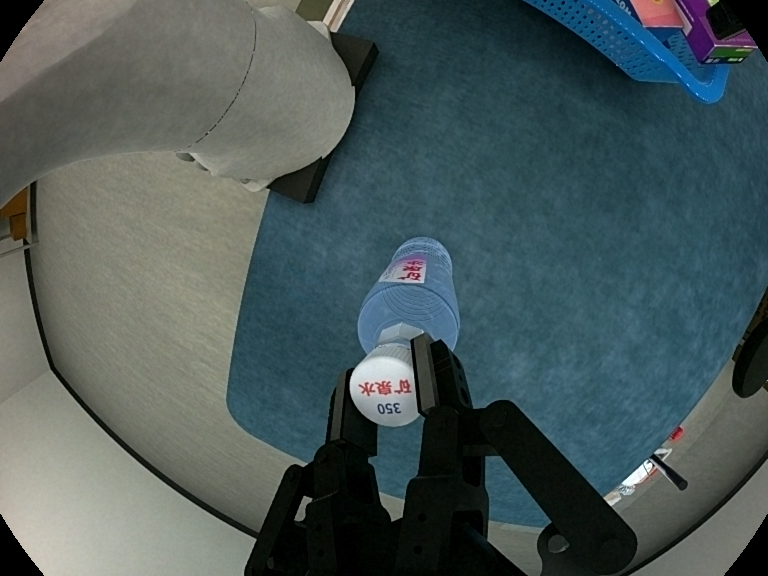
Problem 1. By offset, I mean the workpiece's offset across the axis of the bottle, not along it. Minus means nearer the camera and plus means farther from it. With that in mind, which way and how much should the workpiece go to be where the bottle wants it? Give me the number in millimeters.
-4.5 mm
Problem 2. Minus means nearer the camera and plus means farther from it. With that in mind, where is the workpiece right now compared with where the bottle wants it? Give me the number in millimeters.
+4.5 mm
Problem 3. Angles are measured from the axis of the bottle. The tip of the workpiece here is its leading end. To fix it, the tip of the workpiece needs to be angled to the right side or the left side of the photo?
It needs to be angled to the left side.
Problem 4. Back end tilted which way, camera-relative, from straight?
Toward the camera.
